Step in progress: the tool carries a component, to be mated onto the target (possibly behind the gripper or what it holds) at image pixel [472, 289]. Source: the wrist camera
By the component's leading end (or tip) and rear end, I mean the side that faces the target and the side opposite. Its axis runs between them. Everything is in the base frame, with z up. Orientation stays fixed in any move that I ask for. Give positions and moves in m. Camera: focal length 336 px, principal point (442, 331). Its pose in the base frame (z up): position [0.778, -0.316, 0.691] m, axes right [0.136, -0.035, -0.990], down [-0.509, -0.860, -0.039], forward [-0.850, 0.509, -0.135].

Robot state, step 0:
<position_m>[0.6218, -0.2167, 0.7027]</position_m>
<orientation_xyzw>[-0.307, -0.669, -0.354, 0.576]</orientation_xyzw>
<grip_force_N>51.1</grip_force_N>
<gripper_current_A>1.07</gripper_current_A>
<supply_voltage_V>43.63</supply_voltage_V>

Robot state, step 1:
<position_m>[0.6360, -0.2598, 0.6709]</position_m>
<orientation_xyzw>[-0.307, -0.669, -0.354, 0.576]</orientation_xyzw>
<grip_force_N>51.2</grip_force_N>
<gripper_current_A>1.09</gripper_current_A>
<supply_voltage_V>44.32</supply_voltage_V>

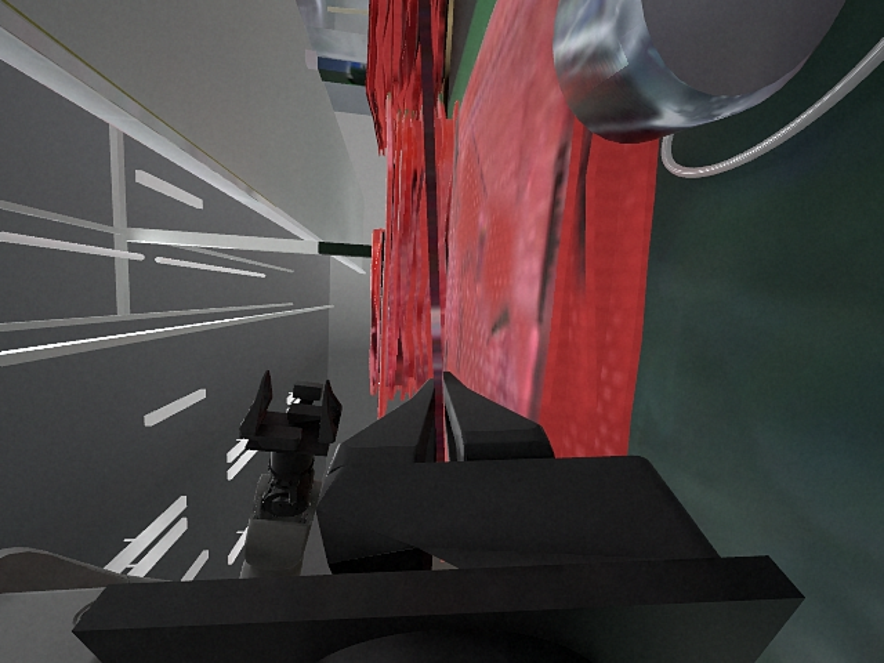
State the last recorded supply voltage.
44.32 V

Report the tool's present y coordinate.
-0.2598

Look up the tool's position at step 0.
[0.6218, -0.2167, 0.7027]

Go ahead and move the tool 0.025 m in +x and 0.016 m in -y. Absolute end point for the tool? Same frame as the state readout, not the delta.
[0.6610, -0.2758, 0.6709]
